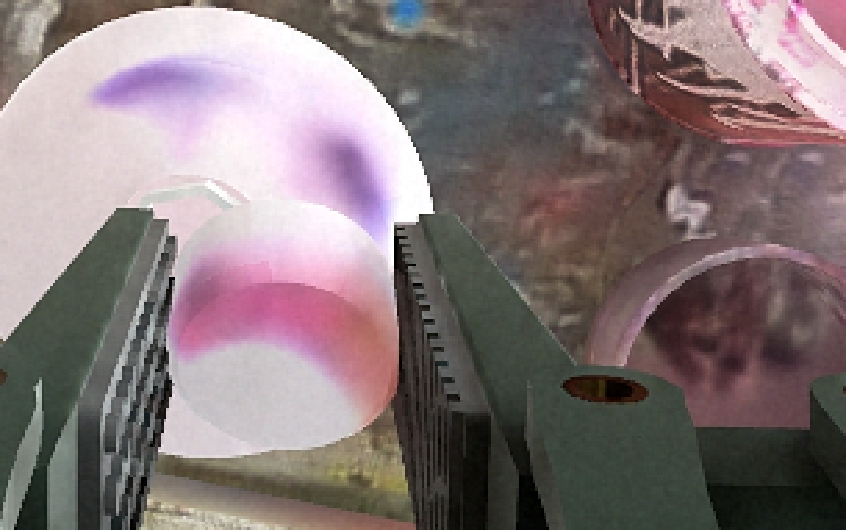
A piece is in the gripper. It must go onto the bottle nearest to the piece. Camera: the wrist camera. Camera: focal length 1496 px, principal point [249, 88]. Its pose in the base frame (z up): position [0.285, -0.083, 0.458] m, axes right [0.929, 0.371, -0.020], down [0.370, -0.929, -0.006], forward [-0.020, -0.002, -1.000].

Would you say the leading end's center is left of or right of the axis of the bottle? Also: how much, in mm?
Right, 13.7 mm

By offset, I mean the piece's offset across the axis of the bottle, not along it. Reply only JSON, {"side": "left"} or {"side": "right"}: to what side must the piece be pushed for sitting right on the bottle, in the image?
{"side": "left"}

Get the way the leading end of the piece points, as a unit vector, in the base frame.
[-0.16, 0.42, -0.89]

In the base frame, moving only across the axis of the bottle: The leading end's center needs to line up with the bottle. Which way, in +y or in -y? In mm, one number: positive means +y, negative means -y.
-4.5

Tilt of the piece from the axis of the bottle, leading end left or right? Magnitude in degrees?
0°

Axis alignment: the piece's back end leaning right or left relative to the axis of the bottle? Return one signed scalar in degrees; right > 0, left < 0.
0

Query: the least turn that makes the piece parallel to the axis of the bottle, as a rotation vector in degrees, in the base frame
[-25, -9, 0]

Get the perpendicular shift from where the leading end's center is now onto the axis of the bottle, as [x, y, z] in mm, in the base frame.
[-12.9, -4.5, 0.0]

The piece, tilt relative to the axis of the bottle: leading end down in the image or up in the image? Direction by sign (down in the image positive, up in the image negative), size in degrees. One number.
-27

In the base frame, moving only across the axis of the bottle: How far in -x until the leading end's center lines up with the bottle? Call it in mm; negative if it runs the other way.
+12.9
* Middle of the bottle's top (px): [186, 262]
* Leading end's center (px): [283, 291]
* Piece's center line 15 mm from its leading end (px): [283, 364]
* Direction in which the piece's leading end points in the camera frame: [0.03, -0.44, 0.90]
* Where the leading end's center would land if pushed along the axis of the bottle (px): [283, 267]
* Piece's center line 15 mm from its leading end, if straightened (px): [284, 308]
